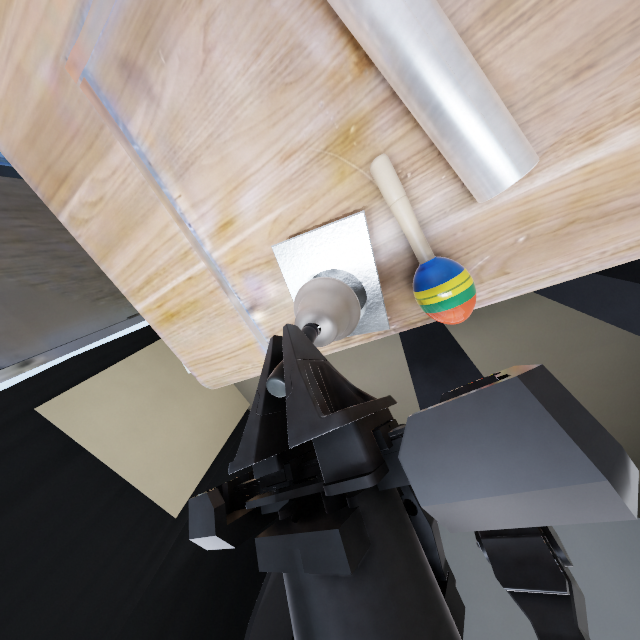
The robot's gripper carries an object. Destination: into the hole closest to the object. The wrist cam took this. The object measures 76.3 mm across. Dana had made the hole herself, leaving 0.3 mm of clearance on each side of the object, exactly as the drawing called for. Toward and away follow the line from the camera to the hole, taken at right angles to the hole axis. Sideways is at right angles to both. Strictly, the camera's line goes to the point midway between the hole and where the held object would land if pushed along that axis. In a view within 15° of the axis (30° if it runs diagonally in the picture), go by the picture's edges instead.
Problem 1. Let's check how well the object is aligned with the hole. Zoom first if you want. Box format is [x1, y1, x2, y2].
[230, 270, 430, 470]
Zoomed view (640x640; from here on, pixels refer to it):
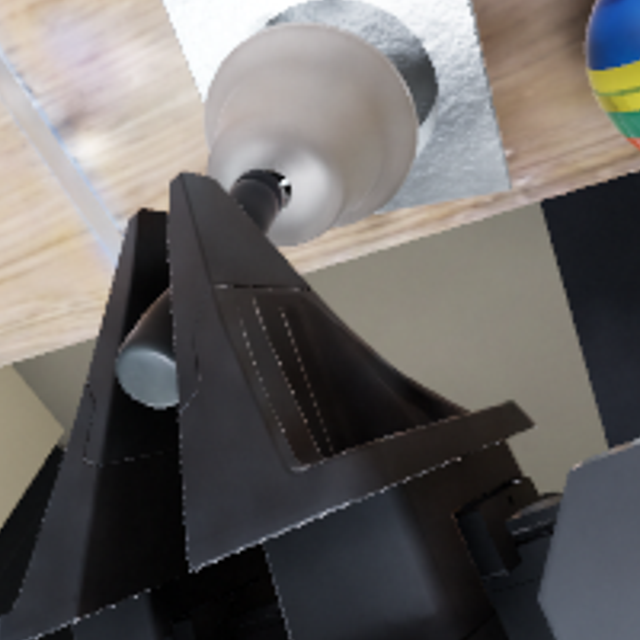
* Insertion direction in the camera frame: [0.22, -0.43, 0.88]
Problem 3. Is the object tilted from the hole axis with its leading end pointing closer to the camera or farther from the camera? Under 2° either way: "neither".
Farther
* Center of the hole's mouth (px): (334, 99)
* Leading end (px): (307, 130)
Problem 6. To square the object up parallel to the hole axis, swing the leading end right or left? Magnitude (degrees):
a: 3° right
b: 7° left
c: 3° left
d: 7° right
c
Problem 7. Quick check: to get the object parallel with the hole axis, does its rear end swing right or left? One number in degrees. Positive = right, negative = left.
3
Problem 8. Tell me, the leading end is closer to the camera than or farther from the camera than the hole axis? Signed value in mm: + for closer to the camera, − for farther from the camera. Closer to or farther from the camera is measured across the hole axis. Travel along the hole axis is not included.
-5
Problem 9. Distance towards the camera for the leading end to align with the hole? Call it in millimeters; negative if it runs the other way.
5
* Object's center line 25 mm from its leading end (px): (290, 156)
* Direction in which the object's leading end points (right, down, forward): [0.25, -0.37, 0.89]
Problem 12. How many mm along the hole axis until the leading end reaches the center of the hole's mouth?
Can't tell exactly at this size: about 19 to 44 mm. A closer look would help.
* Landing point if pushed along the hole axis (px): (319, 105)
